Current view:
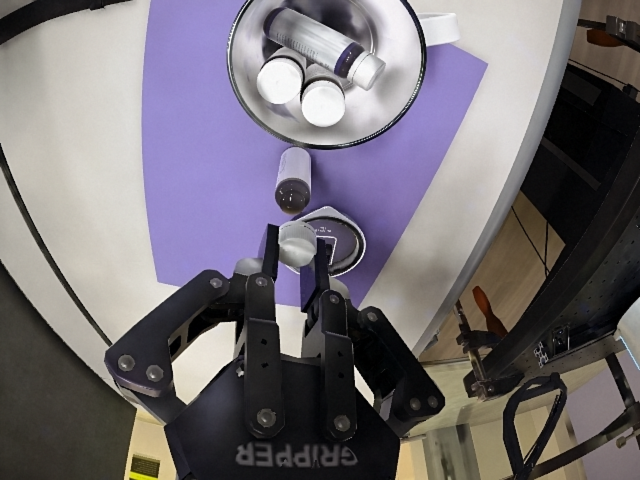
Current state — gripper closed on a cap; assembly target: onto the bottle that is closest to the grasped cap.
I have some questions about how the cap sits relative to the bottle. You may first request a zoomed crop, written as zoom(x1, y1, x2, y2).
zoom(250, 150, 360, 260)
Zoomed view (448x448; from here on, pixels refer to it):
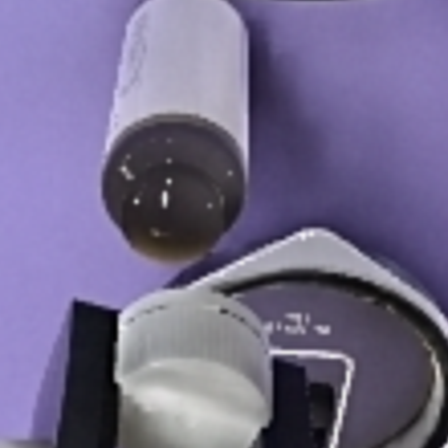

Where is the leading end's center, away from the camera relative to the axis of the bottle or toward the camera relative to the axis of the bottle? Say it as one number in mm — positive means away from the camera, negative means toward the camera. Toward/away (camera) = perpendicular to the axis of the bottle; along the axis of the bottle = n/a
-4.7

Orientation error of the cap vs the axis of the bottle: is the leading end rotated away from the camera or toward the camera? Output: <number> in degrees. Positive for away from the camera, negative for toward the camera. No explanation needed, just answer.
-1

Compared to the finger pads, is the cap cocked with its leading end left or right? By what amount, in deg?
0°
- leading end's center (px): (188, 349)
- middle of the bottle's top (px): (171, 224)
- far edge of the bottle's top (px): (169, 265)
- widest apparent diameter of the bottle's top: 103 px
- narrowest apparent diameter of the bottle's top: 84 px
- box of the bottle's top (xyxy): [120, 180, 223, 265]
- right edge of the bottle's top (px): (223, 226)
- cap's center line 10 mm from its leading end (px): (186, 402)
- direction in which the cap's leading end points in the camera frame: [-0.04, -0.68, 0.73]
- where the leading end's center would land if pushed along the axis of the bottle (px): (194, 200)
